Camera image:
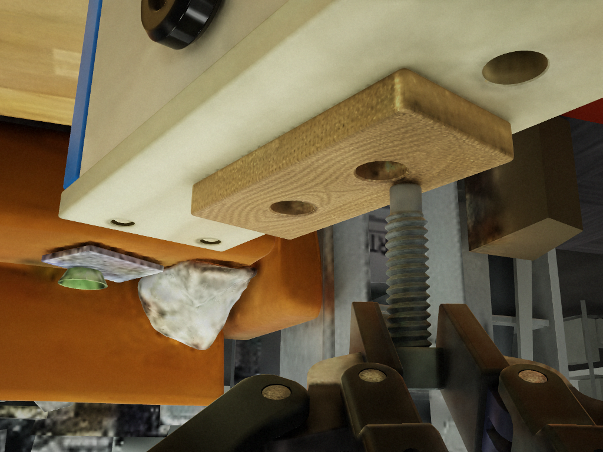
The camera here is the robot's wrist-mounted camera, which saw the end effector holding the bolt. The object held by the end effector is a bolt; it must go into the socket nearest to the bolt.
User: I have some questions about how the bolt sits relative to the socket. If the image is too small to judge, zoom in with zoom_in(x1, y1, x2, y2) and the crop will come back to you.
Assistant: zoom_in(310, 120, 510, 320)
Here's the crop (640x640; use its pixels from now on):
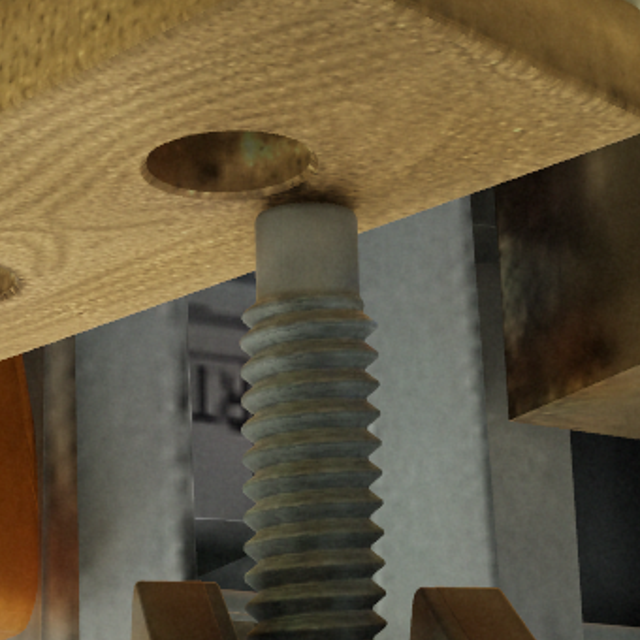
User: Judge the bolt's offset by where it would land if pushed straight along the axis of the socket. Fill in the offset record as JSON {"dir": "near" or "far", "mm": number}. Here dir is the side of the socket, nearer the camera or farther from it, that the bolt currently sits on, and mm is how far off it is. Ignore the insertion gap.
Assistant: {"dir": "far", "mm": 8.9}
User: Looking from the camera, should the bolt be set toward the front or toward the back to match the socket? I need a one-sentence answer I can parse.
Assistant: It should be set toward the front.
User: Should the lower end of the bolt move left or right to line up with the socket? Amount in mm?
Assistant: left, 6.1 mm
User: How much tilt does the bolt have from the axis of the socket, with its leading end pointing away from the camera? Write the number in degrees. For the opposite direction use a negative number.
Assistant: -7
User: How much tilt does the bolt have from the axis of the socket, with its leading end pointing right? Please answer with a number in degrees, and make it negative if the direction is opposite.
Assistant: 1
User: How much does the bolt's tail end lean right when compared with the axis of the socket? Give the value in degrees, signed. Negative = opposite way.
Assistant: -1
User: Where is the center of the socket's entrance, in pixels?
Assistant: (228, 166)
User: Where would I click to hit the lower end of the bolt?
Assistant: (305, 213)
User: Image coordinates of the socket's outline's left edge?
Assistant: (145, 170)
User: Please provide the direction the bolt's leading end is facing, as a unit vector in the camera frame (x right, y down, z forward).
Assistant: [0.01, -0.98, 0.19]
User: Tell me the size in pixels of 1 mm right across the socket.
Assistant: 12.6
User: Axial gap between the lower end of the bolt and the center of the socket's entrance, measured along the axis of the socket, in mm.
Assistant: 0.7 mm
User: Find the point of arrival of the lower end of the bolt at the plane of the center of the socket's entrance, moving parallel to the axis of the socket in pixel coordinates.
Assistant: (305, 204)
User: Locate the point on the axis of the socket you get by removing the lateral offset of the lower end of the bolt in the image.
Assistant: (228, 175)
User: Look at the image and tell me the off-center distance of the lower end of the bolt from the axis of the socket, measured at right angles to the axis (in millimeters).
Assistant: 10.8 mm
